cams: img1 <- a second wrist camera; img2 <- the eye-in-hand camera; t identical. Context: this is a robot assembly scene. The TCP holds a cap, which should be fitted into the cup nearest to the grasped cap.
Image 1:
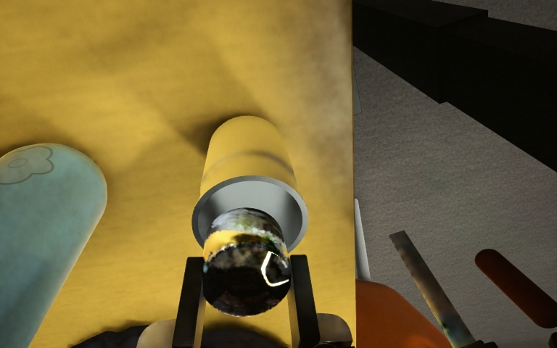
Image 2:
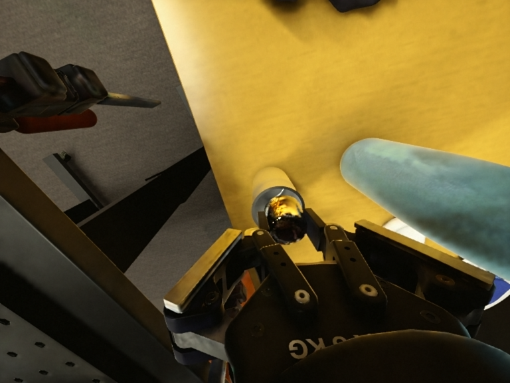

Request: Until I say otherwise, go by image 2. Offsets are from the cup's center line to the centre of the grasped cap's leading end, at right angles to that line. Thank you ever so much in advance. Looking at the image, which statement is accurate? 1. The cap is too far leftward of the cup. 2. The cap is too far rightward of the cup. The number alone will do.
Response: 2
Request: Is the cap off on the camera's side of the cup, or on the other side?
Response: the camera's side
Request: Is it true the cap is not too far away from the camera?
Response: Yes
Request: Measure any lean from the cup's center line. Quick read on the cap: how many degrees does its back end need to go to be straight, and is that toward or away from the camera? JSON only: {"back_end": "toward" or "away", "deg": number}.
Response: {"back_end": "toward", "deg": 8}
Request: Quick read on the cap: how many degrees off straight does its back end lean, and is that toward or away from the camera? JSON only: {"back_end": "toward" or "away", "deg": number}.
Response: {"back_end": "away", "deg": 8}
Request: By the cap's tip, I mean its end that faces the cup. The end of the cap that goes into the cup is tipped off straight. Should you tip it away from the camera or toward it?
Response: away
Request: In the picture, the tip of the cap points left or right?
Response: right
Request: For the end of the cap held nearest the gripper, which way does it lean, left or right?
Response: left
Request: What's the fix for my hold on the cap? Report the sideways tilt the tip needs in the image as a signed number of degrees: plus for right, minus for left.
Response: -3°
